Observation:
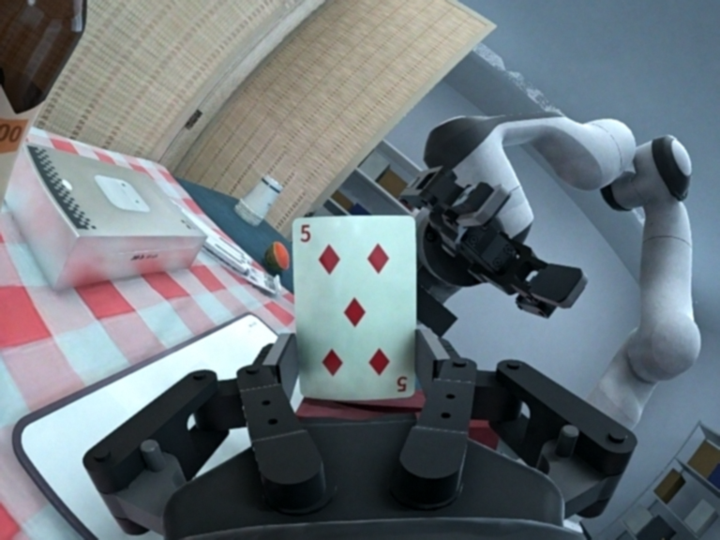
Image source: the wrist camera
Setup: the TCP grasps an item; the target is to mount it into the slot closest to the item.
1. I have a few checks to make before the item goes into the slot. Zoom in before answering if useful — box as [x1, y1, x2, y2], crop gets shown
[180, 160, 530, 510]
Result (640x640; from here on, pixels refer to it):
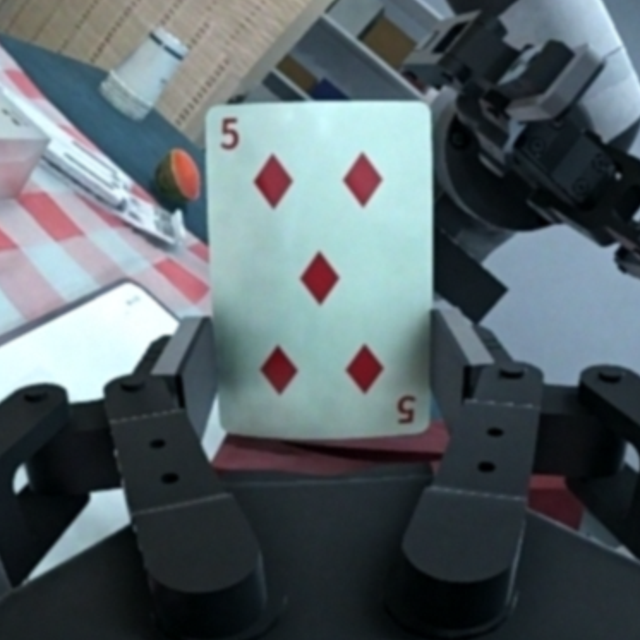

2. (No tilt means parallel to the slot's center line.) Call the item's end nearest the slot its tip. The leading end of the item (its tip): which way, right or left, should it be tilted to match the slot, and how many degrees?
Left, 5°

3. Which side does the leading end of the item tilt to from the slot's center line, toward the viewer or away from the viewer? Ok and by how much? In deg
away, 4°

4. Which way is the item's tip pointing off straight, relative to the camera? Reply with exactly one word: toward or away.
away

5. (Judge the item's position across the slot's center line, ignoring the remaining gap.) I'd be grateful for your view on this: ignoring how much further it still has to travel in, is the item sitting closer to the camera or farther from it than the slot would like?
closer

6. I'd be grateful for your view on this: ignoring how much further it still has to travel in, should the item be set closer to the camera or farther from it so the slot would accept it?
farther

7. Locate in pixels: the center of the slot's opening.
(392, 456)

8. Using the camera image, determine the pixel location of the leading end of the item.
(323, 436)

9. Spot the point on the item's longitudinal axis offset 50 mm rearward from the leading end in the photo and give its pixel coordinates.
(319, 250)

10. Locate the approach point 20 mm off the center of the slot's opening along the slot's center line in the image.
(400, 388)

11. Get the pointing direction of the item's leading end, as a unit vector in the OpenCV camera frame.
[0.02, 1.00, 0.05]

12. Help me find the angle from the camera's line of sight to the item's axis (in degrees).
65°

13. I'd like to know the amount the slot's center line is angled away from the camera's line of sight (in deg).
67°

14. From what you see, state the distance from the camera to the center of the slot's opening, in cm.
17.1 cm

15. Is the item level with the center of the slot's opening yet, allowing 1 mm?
no

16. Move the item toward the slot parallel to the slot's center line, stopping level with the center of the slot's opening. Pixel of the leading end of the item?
(321, 456)

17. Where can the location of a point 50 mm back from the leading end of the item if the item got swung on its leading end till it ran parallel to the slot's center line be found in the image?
(339, 250)
